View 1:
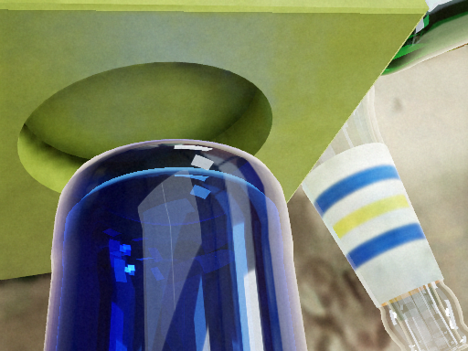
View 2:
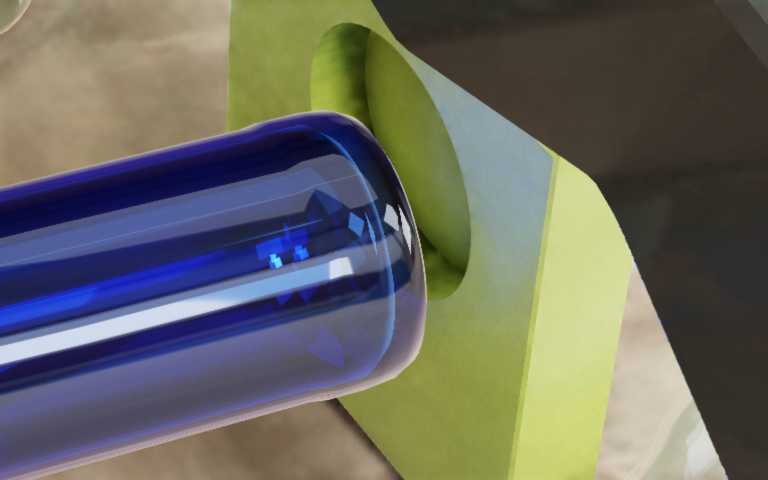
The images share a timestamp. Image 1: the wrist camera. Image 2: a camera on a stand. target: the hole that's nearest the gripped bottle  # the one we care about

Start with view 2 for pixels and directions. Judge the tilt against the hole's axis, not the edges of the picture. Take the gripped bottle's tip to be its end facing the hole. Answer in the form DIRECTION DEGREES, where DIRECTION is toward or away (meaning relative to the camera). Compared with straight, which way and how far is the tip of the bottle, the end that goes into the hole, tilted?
toward 5
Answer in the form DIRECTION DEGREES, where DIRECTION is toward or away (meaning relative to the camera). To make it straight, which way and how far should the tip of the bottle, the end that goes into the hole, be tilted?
away 5
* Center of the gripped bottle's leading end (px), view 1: [174, 188]
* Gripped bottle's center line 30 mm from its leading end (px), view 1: [177, 291]
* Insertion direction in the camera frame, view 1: [-0.23, -0.87, 0.44]
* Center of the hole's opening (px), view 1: [153, 146]
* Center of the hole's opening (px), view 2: [387, 162]
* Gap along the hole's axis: 5 mm
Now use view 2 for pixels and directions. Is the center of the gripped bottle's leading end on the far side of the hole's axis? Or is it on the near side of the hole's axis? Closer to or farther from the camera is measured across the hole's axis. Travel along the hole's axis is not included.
Far side
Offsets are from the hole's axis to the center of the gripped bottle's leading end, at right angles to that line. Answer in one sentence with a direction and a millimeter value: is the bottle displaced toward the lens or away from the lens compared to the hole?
It is displaced 7 mm away from the lens.
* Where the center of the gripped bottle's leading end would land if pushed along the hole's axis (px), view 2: [399, 228]
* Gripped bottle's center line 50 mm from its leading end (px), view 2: [168, 293]
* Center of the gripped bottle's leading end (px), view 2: [378, 237]
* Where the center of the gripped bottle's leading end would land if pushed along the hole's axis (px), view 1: [171, 172]
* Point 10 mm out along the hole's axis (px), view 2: [349, 177]
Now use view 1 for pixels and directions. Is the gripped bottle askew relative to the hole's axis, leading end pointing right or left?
Right
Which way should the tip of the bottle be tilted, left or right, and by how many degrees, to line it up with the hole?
Left, 8 degrees
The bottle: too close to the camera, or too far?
Too far
